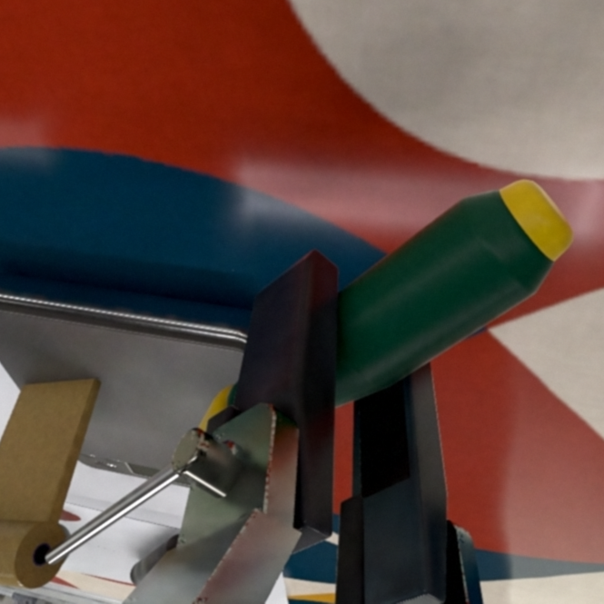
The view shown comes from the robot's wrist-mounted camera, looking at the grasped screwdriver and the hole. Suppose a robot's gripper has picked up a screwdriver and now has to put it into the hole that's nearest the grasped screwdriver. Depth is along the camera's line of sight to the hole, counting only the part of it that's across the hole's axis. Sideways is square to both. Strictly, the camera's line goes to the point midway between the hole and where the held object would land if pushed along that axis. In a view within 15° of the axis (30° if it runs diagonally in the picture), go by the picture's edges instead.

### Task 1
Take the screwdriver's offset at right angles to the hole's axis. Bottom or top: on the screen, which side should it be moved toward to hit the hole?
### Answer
top
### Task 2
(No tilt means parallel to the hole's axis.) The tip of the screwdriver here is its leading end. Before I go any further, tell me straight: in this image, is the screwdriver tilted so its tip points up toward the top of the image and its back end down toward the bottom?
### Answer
No
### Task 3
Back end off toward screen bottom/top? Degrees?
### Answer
Toward screen top, 21°
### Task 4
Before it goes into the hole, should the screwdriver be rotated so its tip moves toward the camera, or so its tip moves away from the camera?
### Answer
It should be rotated so its tip moves toward the camera.
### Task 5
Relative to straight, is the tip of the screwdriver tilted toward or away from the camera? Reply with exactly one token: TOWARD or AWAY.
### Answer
AWAY
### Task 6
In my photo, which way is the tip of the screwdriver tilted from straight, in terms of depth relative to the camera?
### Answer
Away from the camera
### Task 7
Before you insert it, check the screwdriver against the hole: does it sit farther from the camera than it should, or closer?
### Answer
Closer
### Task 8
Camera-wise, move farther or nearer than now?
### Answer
Farther
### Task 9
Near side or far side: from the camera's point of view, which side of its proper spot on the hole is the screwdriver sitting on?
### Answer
Near side
